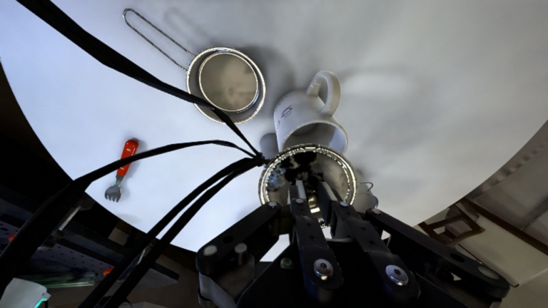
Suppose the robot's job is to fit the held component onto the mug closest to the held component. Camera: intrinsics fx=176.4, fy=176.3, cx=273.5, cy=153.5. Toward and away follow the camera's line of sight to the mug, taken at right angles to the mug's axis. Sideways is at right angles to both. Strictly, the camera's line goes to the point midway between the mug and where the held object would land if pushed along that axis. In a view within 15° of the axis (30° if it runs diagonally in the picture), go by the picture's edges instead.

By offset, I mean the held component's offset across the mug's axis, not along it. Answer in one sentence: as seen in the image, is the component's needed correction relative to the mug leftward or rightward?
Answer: Its needed correction is rightward.

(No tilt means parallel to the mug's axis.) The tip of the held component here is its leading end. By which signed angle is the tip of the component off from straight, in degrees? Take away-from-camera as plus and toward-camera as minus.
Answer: +21°

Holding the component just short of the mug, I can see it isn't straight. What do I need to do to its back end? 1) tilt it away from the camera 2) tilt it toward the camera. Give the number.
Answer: 1

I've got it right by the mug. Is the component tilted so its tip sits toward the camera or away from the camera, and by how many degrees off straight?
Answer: Tip away from the camera, 21°

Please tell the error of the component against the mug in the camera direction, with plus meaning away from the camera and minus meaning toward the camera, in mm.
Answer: +3.6 mm

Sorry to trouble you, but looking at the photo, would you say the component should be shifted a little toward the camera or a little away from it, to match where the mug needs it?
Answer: toward
